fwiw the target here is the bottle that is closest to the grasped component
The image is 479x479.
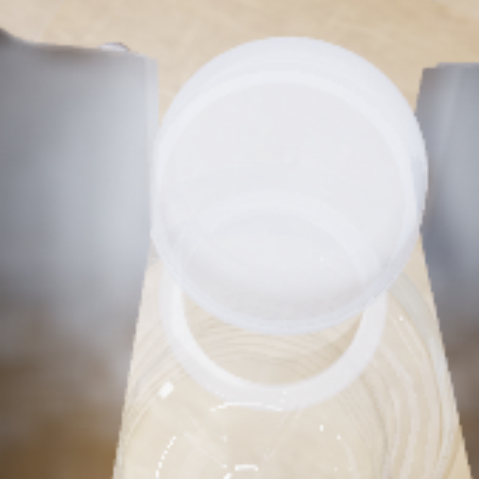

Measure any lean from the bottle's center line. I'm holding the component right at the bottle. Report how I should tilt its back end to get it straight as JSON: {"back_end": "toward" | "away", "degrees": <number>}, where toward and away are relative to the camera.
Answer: {"back_end": "away", "degrees": 7}
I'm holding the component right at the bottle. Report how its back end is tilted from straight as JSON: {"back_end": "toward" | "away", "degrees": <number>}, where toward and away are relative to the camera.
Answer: {"back_end": "toward", "degrees": 7}
